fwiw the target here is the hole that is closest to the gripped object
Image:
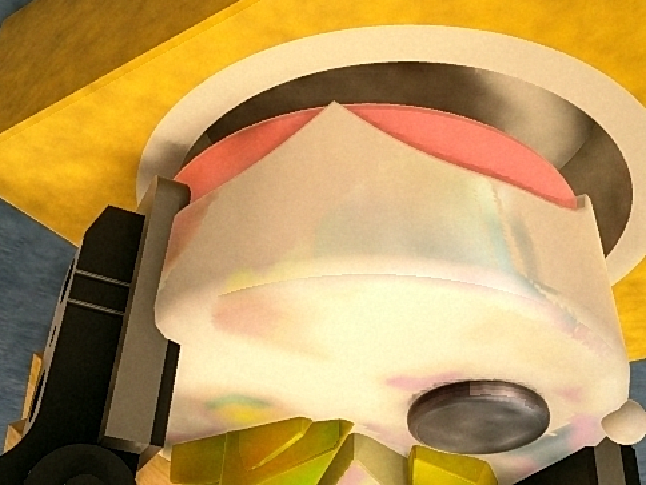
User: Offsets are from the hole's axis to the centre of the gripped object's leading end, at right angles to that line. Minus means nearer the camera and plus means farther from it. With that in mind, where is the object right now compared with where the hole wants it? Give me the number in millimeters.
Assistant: +1.6 mm
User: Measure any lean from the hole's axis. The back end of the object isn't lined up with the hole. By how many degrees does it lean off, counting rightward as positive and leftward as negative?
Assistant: +2°
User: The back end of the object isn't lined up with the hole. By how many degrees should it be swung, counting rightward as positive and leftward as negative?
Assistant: -2°
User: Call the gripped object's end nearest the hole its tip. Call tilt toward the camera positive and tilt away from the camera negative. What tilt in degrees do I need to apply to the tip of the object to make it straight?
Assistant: +3°
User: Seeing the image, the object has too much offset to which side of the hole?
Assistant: The left
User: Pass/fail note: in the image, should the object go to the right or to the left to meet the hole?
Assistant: To the right
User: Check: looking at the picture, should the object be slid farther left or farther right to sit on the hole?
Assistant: Farther right
